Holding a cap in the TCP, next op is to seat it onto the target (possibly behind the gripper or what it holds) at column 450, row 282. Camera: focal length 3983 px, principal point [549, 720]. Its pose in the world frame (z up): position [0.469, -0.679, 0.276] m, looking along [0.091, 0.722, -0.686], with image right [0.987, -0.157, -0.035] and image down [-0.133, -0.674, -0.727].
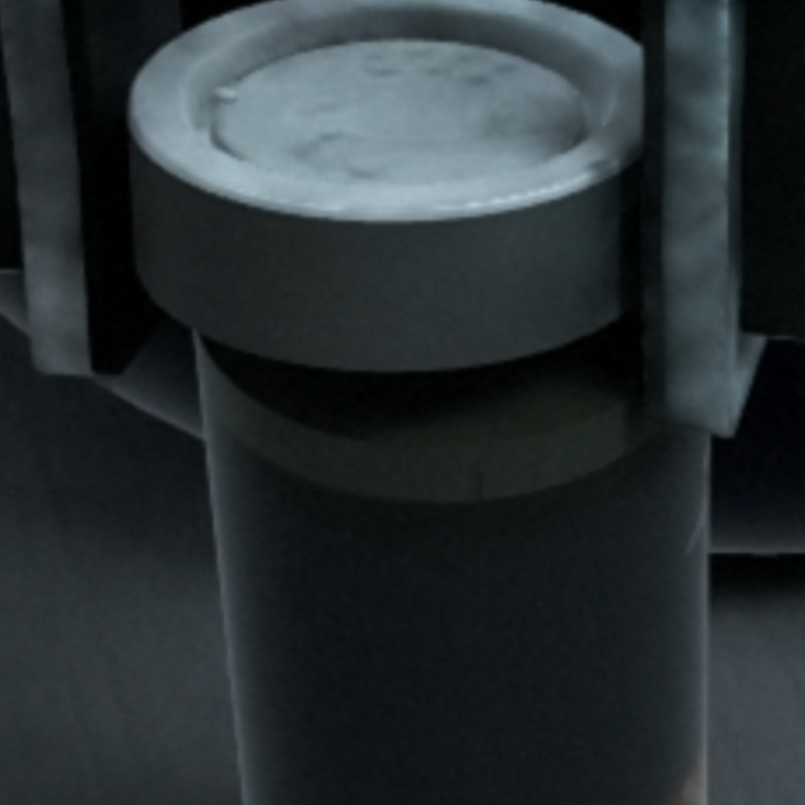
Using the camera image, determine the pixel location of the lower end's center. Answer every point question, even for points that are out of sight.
[401, 246]

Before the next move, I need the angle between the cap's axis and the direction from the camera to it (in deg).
64

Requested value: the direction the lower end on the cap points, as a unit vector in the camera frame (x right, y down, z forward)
[0.00, 0.84, 0.55]

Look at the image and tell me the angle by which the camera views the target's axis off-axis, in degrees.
53

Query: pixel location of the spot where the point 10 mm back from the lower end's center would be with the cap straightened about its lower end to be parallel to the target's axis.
[392, 138]

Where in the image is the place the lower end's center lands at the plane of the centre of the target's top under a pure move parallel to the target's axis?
[405, 302]

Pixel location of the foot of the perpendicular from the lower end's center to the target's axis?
[446, 226]

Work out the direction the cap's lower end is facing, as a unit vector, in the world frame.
[-0.06, -0.17, -0.98]

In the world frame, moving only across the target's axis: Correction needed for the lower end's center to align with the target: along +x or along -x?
+x

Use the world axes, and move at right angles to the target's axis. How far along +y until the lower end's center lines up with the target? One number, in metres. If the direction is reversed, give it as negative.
0.0019

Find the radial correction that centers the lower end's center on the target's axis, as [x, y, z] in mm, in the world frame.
[3.8, 1.9, 0.0]

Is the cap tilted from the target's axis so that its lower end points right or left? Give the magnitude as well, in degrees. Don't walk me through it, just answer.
3° left

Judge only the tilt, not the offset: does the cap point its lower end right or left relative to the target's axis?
left

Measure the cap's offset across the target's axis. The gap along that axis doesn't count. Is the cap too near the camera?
Yes

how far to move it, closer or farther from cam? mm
farther, 2.2 mm

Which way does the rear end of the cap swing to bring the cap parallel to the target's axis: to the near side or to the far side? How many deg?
10° to the near side

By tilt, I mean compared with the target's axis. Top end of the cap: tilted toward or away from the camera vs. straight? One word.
away

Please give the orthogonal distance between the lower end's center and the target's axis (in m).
0.0042
